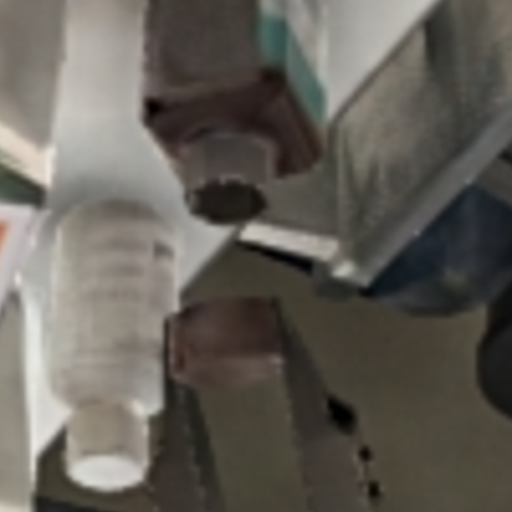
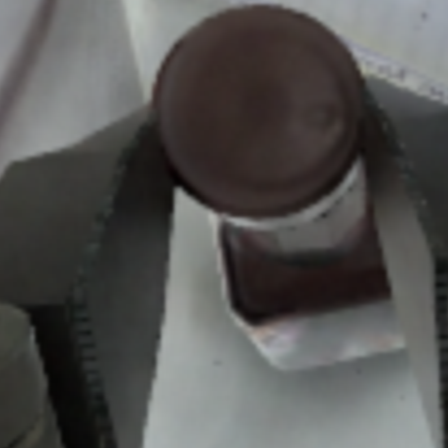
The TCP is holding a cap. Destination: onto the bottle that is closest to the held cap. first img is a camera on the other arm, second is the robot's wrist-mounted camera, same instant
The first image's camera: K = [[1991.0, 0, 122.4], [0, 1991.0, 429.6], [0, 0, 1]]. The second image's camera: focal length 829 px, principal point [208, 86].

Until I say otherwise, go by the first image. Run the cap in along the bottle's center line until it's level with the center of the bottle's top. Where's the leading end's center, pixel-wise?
[226, 216]
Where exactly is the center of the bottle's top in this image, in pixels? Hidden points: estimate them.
[229, 202]
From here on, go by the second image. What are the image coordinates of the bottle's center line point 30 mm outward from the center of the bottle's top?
[277, 86]
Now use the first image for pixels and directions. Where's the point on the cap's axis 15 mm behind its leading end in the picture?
[230, 373]
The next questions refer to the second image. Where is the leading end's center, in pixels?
[267, 130]
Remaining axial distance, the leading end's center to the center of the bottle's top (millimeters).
28.4 mm
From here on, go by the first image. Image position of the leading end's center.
[224, 314]
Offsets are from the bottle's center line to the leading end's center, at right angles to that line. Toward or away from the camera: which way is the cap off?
Away from the camera
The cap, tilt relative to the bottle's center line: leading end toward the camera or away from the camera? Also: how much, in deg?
Toward, 13°
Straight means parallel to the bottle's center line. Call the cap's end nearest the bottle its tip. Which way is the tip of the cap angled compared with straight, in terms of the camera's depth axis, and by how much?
Toward the camera, 13°
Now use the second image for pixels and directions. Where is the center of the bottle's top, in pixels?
[299, 169]
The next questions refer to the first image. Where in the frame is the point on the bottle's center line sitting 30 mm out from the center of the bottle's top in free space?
[227, 306]
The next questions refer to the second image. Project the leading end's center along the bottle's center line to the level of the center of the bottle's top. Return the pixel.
[290, 203]
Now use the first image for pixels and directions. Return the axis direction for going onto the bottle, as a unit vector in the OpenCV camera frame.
[0.04, -0.88, 0.47]
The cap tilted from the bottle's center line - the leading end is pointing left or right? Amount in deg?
Left, 6°
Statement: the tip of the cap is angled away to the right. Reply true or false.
false
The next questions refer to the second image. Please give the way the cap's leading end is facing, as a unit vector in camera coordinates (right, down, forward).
[0.13, 0.25, 0.96]
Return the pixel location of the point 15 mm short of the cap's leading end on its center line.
[259, 105]
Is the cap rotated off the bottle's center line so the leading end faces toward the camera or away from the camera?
Away
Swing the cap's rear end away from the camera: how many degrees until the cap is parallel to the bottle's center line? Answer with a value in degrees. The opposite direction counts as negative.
15
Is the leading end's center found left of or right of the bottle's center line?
Left
